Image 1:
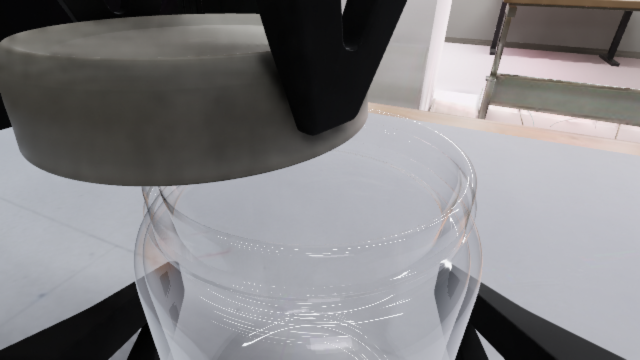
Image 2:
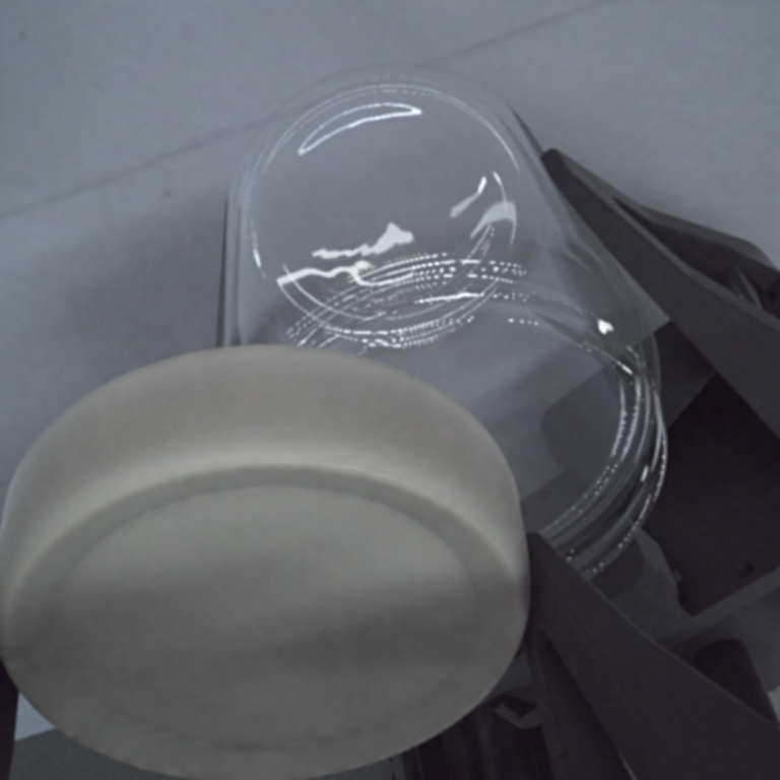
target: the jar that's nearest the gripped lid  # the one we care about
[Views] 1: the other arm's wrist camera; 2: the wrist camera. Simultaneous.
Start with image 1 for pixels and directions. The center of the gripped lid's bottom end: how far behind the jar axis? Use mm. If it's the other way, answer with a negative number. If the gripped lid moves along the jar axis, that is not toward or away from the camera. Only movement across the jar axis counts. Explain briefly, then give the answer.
Image 1: leading end at x=211, y=107, jar at x=311, y=148
Image 2: leading end at x=270, y=548, jar at x=459, y=498
Let g be the gap along the axis, d the offset away from image 1's camera, and s the offset to the right in image 1
s ≈ -23.9 mm
In image 1 it looks 10.5 mm out along the axis: 0.91 g + 0.41 d + 0.07 s = 10.5
In image 2 it looks 0.5 mm out along the axis: 0.72 g - 0.55 d - 0.43 s = 0.5
Solving: g = 3.4 mm, d = 22.2 mm
Answer: +22.2

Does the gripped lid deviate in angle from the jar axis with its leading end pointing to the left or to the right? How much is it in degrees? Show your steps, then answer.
Leading end at x=211, y=107
20 mm back along its center line: x=199, y=27
If it were straight, that would be at x=201, y=27
The difference has a component of 1.9 px to the left
At about 4.28 px/mm, that's 1.9 / 4.28 = 0.4 mm
Its tail end leans asin(0.4 / 20) = 1° that way, so its leading end points to the right
Answer: Right, 1 deg
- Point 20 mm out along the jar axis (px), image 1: x=312, y=58
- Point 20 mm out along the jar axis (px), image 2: x=483, y=589
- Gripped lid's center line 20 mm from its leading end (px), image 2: x=271, y=649
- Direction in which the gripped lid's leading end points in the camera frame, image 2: [-0.10, -0.62, 0.78]
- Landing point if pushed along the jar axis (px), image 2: x=270, y=534
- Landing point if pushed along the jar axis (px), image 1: x=213, y=118

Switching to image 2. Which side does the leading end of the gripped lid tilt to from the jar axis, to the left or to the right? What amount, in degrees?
Right, 1 deg
